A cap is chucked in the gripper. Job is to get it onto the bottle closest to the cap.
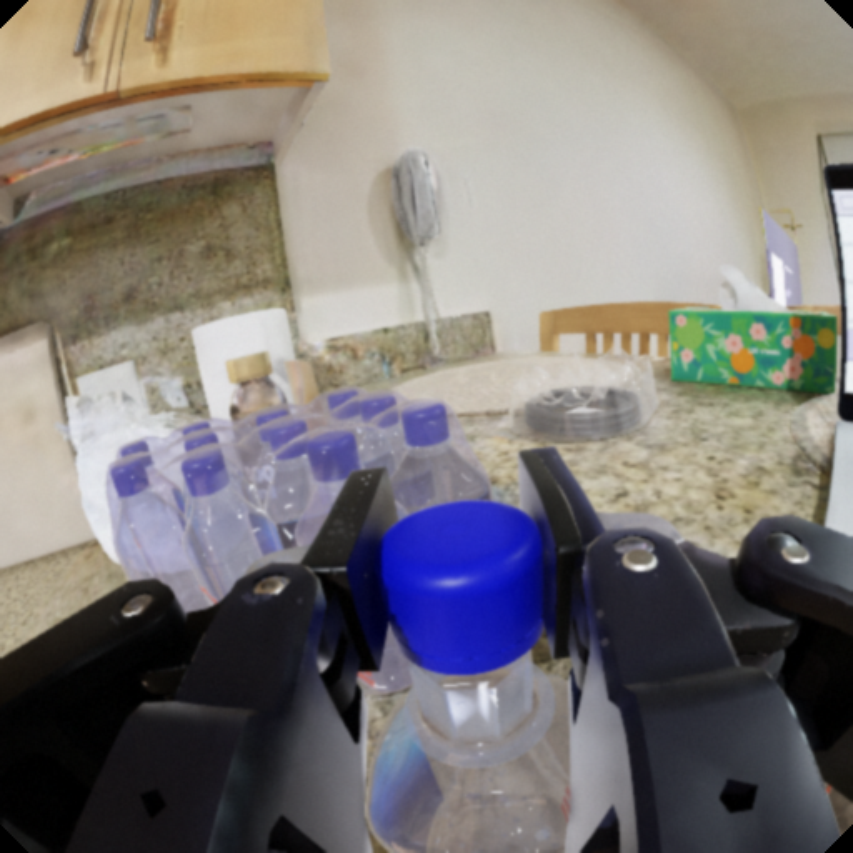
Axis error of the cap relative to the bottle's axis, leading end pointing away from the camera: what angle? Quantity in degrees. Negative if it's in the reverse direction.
-3
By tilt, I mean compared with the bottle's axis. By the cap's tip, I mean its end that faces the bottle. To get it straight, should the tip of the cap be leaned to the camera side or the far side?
Lean it 3° to the far side.
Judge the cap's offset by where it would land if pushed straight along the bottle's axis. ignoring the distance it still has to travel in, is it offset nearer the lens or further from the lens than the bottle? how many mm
further from the lens, 5 mm
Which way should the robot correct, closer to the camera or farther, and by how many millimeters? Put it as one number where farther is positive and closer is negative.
-5 mm
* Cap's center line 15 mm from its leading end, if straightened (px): (460, 559)
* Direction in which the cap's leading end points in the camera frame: [0.16, 0.96, 0.22]
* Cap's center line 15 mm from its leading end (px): (459, 556)
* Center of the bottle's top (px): (470, 648)
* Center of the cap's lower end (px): (469, 620)
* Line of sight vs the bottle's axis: 42°
